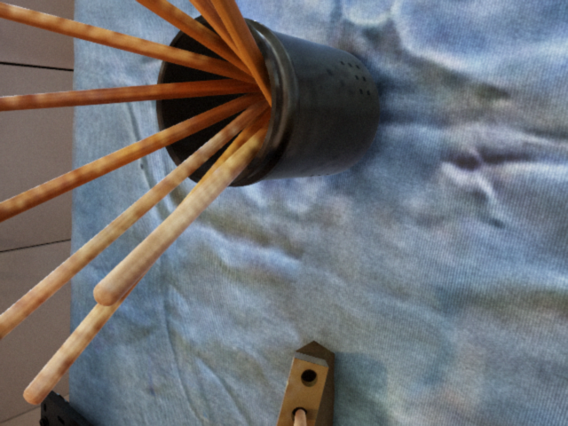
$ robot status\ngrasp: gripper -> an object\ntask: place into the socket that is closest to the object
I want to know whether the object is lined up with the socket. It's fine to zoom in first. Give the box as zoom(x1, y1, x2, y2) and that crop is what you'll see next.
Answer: zoom(250, 326, 350, 426)
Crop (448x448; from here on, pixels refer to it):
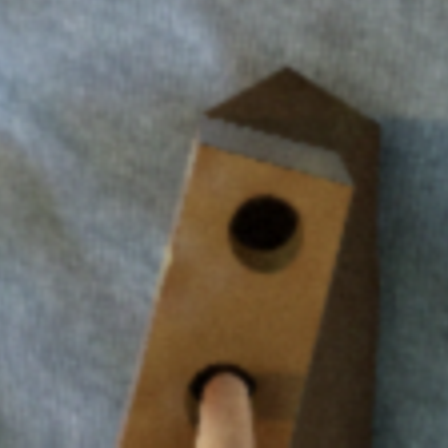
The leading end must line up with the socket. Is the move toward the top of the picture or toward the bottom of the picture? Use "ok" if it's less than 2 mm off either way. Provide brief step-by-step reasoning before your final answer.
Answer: Leading end at x=225, y=396, socket at x=223, y=403
Gap along the axis ≈ 0.9 mm
Pushed straight in, it lands at x=225, y=394
Its miss has a component of 8.3 px toward the top of the picture
Scale that way ≈ 8.35 px/mm
Offset = 8.3 / 8.35 = 1.0 mm
=> ok
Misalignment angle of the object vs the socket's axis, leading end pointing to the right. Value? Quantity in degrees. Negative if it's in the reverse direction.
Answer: 0
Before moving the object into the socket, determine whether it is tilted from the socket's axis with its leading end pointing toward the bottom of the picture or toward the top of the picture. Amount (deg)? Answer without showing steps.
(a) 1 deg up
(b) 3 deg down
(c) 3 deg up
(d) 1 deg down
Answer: b
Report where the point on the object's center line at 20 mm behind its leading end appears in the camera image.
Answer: x=225, y=422
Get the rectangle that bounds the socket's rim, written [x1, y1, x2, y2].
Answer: [184, 363, 261, 443]
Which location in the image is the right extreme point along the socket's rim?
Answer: x=261, y=403
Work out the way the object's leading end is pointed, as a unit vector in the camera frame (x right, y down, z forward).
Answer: [0.03, 0.24, 0.97]
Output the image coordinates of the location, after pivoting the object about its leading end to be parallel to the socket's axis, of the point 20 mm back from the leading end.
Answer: x=227, y=433
